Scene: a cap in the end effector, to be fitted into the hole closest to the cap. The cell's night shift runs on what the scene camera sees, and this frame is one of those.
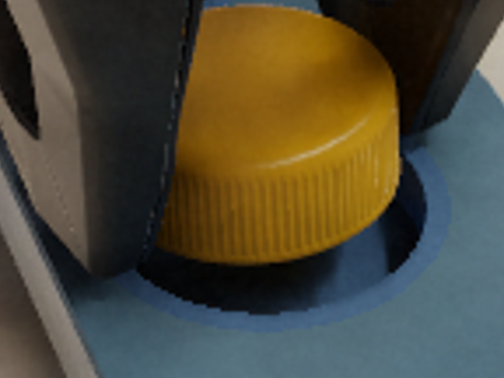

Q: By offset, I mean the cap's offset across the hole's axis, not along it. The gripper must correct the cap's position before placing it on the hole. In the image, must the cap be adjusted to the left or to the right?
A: To the right
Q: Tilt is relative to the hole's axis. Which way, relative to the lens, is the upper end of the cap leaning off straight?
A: Away from the lens
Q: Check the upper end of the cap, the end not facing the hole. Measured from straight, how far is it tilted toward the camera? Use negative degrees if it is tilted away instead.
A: -3°
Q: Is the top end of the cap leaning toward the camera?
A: No
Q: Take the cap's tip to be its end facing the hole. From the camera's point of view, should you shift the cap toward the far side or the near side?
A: The near side
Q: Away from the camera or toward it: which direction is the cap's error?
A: Away from the camera.
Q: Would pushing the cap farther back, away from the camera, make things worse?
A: Yes
